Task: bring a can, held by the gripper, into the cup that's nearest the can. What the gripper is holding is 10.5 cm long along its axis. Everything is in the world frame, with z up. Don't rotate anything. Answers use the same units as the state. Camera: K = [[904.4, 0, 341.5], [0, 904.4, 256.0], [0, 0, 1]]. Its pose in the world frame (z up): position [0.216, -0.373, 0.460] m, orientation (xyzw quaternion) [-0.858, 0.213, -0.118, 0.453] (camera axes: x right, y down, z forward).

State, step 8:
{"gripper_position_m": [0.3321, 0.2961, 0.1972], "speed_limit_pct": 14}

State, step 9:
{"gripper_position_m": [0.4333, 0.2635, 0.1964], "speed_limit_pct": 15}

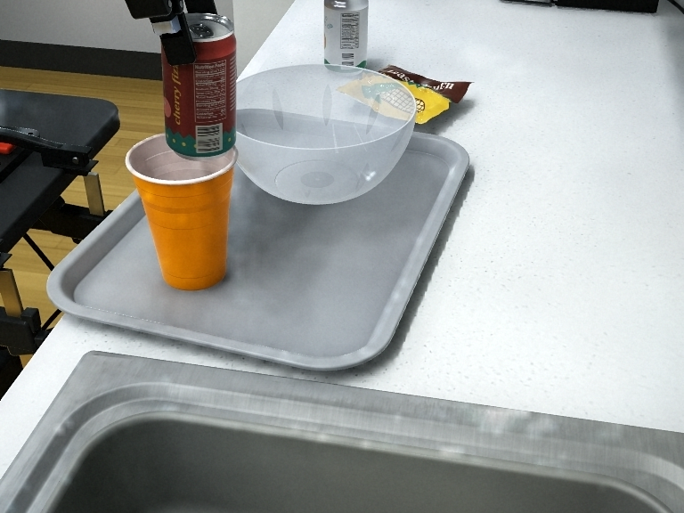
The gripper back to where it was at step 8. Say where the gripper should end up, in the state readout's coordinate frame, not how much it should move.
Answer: [0.3321, 0.2961, 0.1972]
